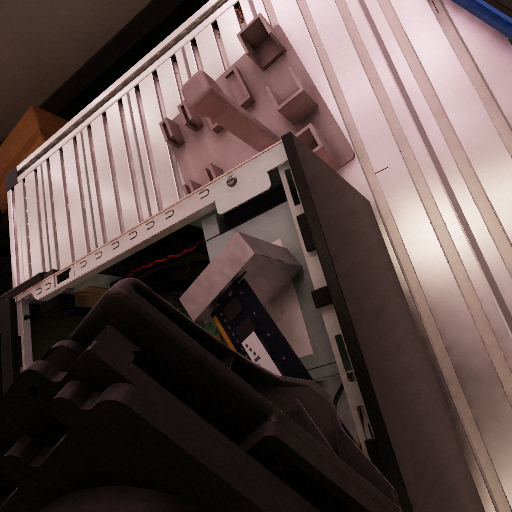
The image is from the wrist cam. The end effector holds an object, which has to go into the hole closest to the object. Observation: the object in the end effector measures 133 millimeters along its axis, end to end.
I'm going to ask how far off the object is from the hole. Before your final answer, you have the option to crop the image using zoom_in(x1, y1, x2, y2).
zoom_in(160, 260, 310, 410)
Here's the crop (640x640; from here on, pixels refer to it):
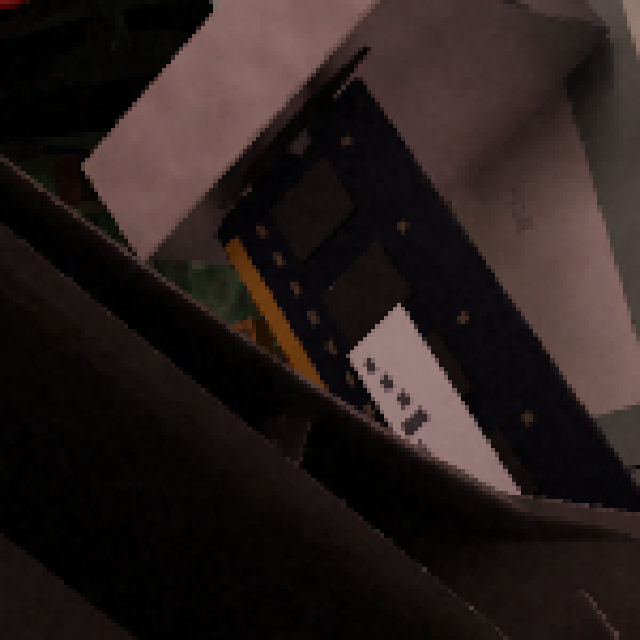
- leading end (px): (285, 155)
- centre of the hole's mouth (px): (293, 129)
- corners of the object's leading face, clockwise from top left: (355, 77), (361, 78), (219, 230), (212, 229)
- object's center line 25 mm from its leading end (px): (378, 302)
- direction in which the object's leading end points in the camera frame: [-0.50, -0.68, 0.53]
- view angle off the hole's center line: 63°
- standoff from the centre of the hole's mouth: 1.4 mm
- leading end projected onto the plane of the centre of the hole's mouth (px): (280, 147)

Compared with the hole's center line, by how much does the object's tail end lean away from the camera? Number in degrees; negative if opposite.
-3

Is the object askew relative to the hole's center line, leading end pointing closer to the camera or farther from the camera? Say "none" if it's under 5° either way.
none

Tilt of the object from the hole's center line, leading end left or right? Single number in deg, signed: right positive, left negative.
3

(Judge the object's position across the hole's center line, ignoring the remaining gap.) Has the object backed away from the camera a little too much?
Yes
